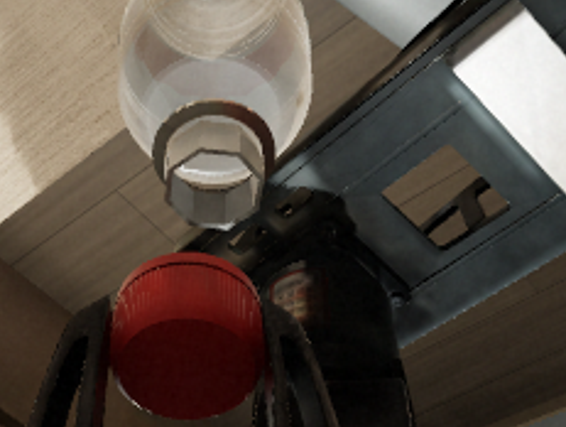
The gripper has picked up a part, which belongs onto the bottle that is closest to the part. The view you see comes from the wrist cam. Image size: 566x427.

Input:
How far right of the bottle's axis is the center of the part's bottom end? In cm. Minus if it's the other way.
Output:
-0.51
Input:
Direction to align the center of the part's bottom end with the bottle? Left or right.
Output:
right
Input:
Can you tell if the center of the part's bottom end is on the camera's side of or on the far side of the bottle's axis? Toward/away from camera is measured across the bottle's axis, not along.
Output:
far side
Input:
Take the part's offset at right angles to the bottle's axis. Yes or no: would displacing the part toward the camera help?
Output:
Yes
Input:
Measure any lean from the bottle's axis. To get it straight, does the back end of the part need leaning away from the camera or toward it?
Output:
Away from the camera
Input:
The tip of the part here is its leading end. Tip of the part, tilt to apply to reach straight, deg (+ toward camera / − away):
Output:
4°
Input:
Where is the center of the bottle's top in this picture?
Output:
(213, 190)
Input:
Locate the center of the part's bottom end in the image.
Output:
(188, 311)
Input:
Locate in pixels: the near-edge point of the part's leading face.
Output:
(189, 251)
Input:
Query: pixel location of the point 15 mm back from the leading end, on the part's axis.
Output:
(186, 363)
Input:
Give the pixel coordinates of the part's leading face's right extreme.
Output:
(260, 312)
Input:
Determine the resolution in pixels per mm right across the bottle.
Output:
4.0
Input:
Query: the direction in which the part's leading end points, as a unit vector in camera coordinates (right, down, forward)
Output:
[0.01, -0.45, 0.89]
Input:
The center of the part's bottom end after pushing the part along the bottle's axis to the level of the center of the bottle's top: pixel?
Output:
(192, 214)
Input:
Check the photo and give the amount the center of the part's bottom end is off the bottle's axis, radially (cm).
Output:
0.92 cm
